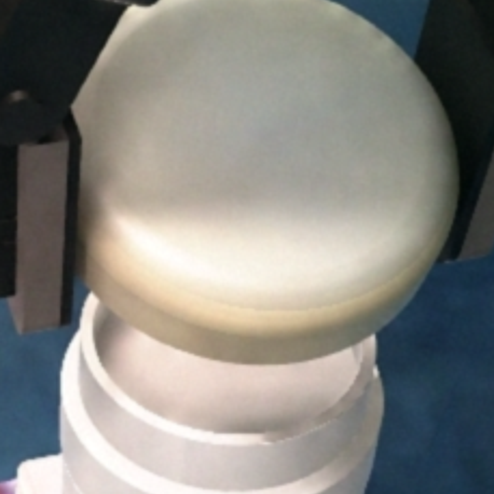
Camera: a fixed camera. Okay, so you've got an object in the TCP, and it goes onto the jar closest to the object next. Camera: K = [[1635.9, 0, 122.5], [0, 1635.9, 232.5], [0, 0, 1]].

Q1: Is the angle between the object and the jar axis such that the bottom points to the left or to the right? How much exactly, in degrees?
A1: left, 6.7°
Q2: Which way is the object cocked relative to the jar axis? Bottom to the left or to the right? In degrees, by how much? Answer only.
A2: left, 6.7°
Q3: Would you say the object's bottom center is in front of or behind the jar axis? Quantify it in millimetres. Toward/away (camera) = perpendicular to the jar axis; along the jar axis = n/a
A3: 0 mm
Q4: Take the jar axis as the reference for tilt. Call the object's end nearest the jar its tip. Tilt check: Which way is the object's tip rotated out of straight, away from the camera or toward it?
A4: The tip is rotated 16.7° away from the camera.
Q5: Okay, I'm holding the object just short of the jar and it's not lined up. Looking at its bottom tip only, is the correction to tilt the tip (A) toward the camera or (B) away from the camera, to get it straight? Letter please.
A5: A
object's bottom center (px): [242, 186]
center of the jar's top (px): [228, 332]
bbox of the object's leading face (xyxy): [43, 27, 439, 366]
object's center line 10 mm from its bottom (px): [255, 145]
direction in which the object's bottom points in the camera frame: [-0.12, 0.52, 0.85]
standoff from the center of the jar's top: 28 mm
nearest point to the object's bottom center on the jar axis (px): [244, 188]
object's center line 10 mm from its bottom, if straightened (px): [248, 129]
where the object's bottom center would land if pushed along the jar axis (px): [226, 330]
